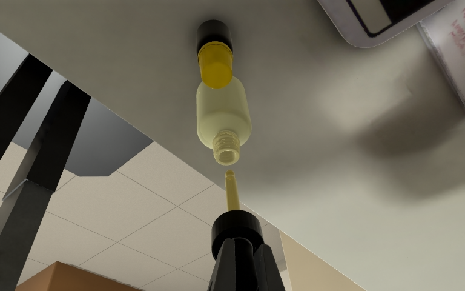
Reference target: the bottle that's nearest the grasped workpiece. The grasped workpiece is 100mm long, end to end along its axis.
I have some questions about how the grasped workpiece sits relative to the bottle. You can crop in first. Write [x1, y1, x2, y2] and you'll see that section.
[170, 120, 270, 220]
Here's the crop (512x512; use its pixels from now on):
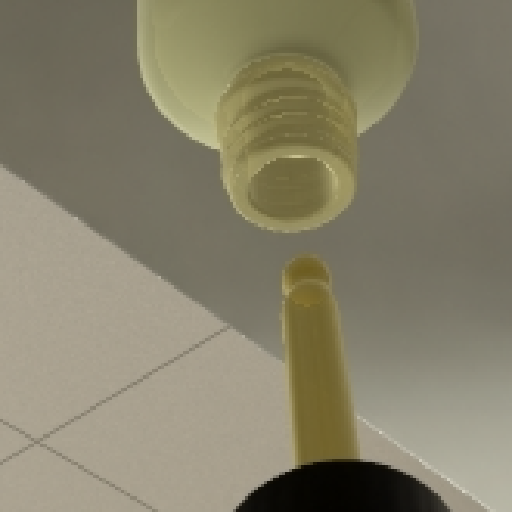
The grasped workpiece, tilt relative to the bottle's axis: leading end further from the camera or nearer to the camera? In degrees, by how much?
further, 22°
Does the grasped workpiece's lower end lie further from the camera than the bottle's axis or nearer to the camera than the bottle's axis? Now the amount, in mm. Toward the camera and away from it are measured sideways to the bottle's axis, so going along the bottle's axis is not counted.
further, 0.3 mm
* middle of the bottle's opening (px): (293, 189)
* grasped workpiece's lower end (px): (305, 269)
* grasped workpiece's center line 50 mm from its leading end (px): (331, 496)
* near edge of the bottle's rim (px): (290, 158)
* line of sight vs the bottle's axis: 46°
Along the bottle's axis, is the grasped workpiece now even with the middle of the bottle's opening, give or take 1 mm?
no
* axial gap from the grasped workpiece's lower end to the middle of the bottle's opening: 13.8 mm
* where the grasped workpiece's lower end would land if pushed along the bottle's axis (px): (297, 190)
